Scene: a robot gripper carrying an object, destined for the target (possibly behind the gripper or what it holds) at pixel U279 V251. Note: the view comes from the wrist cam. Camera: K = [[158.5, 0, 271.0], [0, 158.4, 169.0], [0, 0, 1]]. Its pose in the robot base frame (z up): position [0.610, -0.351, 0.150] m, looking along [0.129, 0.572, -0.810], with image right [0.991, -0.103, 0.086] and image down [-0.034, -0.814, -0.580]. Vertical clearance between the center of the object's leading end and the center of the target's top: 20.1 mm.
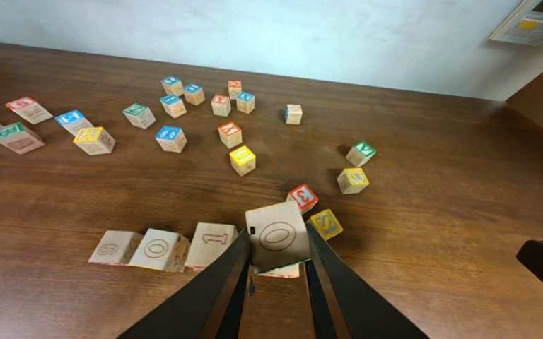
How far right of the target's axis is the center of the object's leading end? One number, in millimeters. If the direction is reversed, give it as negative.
-4.3

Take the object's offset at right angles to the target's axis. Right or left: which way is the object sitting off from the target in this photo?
left

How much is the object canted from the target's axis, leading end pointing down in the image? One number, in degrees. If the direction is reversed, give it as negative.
-2.0

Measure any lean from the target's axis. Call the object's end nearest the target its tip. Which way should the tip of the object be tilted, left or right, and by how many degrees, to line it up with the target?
Left, 5.3 degrees

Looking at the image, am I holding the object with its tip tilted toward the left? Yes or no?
No

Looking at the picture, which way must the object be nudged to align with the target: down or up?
Down

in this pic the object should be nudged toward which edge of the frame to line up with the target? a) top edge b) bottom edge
b

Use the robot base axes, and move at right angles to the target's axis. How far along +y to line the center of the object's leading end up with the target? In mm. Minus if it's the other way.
-3.0

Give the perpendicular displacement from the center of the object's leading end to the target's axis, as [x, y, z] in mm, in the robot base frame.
[4.0, -3.0, 0.0]

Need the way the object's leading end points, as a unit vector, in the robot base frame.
[0.10, 0.02, -1.00]

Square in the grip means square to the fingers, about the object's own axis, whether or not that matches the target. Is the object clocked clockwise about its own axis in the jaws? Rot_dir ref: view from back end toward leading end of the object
no

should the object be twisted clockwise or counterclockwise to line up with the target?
clockwise
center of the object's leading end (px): [276, 242]
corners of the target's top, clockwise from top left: [262, 229], [297, 232], [299, 276], [258, 273]
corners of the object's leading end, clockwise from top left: [250, 225], [291, 215], [305, 261], [259, 275]
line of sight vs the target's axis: 11.1 deg
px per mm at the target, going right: 1.3
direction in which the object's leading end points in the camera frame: [0.01, 0.55, 0.83]
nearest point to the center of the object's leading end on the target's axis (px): [283, 246]
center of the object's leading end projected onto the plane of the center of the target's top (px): [273, 247]
